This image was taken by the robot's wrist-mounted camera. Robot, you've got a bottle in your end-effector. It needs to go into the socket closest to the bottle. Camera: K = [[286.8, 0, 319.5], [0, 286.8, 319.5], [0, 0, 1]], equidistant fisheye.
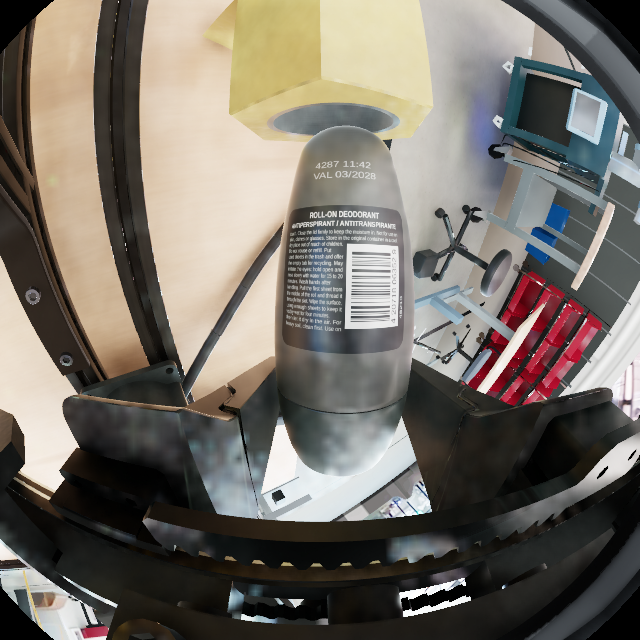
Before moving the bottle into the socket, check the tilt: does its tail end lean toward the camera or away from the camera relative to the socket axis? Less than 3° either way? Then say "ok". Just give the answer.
toward

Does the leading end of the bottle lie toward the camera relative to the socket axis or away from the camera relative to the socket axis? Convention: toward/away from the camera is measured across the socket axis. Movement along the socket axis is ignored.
away

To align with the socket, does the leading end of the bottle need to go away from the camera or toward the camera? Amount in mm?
toward, 6 mm

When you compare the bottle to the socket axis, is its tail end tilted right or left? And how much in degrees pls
0°

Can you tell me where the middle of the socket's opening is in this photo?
(332, 122)

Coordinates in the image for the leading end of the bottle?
(345, 129)

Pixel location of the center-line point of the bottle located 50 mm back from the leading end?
(345, 280)

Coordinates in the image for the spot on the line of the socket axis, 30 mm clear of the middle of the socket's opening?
(334, 215)

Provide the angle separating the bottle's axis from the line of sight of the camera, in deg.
64°

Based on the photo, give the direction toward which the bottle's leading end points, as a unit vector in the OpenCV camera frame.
[0.01, -0.98, -0.20]

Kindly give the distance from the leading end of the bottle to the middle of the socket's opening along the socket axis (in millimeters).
1 mm

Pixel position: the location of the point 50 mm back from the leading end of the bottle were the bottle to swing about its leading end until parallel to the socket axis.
(345, 276)

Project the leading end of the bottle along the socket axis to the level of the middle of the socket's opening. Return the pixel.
(345, 127)

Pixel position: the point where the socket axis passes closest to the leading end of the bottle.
(332, 123)
